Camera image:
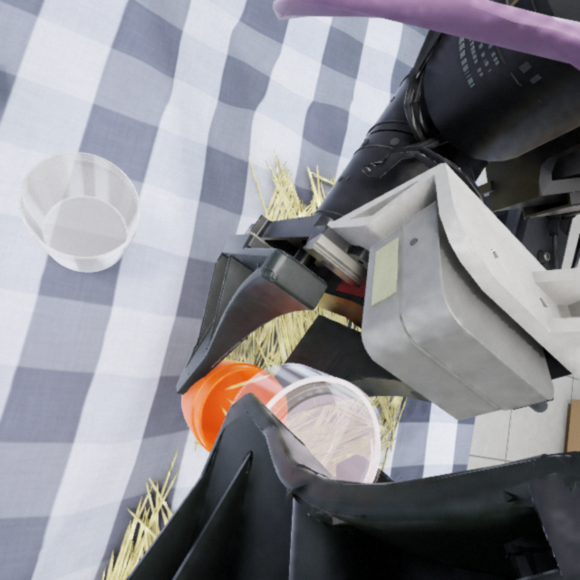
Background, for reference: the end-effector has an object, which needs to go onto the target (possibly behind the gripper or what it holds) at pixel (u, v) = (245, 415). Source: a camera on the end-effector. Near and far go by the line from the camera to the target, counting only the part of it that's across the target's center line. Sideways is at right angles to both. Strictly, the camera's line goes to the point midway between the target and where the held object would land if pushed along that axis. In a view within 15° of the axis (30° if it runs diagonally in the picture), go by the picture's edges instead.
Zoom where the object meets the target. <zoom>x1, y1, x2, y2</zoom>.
<zoom>130, 280, 380, 530</zoom>
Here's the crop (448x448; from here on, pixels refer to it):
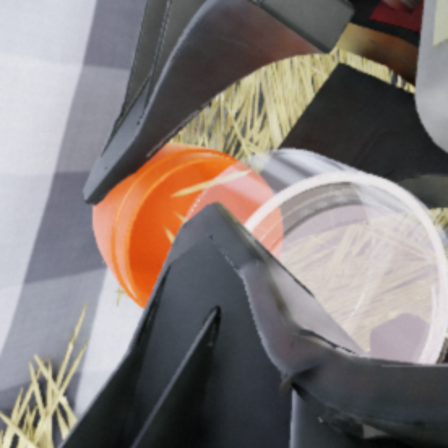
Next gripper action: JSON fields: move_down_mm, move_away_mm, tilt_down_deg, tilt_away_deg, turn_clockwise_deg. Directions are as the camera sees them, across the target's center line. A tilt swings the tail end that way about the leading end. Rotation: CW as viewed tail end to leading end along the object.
{"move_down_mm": 5.1, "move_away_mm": 0.5, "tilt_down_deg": -5, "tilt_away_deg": 0, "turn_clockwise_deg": 0}
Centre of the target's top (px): (208, 242)
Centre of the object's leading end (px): (278, 258)
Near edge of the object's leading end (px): (191, 204)
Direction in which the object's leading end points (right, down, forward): [-0.39, 0.00, 0.92]
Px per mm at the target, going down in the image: 4.0
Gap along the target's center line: 38 mm
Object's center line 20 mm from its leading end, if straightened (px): (323, 284)
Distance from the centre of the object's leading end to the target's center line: 5 mm
